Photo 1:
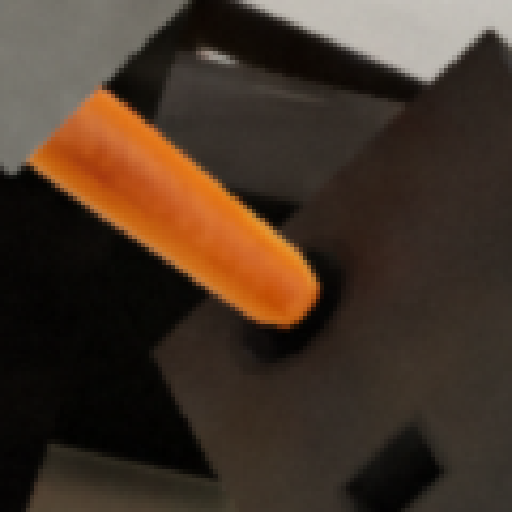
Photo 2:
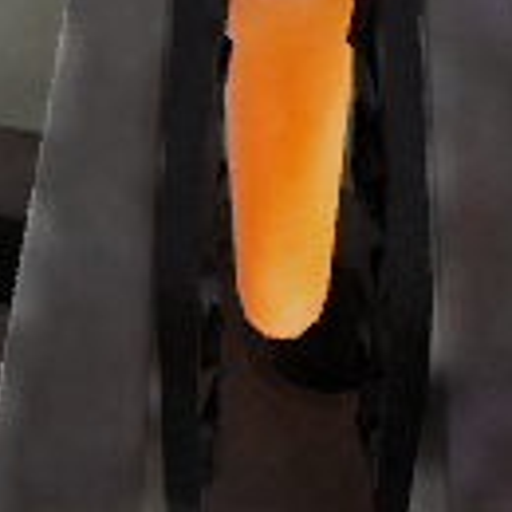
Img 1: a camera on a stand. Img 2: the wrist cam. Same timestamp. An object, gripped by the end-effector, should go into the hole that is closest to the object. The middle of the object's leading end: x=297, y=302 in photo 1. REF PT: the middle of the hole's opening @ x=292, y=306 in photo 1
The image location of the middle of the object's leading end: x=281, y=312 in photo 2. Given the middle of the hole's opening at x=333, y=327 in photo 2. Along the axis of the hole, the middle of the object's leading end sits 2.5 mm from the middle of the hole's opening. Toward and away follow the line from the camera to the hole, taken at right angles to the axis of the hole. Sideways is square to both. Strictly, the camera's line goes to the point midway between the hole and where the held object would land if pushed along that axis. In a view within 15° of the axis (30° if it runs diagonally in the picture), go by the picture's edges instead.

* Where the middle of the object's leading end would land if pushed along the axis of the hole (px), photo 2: x=283, y=332
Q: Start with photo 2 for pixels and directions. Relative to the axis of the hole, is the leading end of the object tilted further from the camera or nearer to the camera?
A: Nearer
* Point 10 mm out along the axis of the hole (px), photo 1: x=219, y=245
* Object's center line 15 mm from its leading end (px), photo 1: x=178, y=211
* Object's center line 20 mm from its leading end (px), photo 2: x=286, y=137
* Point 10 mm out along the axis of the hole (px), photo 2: x=327, y=248
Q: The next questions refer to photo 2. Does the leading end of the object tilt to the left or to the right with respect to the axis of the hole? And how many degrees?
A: Left, 4.3°
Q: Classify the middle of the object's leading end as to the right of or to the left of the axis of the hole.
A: Left
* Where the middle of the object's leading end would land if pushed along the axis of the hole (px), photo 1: x=315, y=317
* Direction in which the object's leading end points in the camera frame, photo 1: [0.69, 0.55, 0.47]
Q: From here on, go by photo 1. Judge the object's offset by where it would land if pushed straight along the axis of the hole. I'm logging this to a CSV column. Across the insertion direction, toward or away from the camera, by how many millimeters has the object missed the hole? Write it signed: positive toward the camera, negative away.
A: 4.0
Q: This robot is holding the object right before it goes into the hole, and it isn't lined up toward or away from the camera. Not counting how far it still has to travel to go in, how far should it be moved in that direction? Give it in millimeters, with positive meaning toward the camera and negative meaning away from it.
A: -4.0 mm
